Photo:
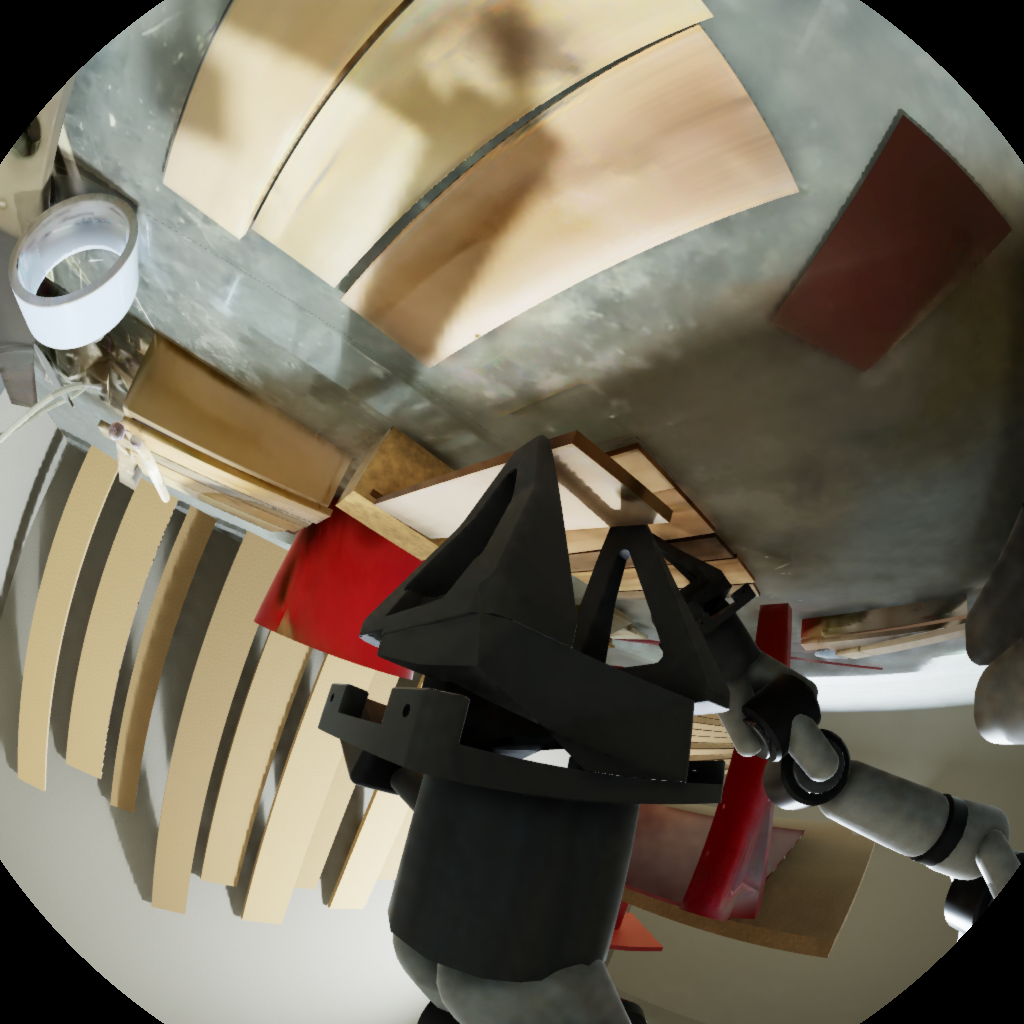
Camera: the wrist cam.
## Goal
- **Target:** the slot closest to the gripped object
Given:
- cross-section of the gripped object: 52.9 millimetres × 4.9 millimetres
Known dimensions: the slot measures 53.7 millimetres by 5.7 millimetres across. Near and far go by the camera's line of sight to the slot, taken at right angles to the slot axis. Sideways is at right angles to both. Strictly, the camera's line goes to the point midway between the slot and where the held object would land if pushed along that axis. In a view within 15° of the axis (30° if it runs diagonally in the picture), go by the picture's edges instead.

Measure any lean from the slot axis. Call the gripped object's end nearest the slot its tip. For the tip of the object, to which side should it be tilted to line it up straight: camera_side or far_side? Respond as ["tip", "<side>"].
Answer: ["tip", "camera_side"]

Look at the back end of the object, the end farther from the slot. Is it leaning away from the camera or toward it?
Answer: Toward it

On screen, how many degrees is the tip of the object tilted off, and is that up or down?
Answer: 4°, up

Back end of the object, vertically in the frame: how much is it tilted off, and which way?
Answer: 4°, down

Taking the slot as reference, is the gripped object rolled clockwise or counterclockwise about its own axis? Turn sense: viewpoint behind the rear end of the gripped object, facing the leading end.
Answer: counterclockwise

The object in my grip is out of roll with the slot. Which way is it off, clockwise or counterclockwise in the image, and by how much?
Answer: Counterclockwise, by 2°.
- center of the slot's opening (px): (399, 510)
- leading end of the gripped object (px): (403, 519)
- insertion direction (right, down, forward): [-0.61, 0.18, 0.77]
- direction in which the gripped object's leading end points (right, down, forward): [-0.54, 0.07, 0.84]
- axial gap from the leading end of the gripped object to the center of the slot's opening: 0.5 mm
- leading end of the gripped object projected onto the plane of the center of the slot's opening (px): (403, 519)
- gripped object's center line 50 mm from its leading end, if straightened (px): (433, 506)
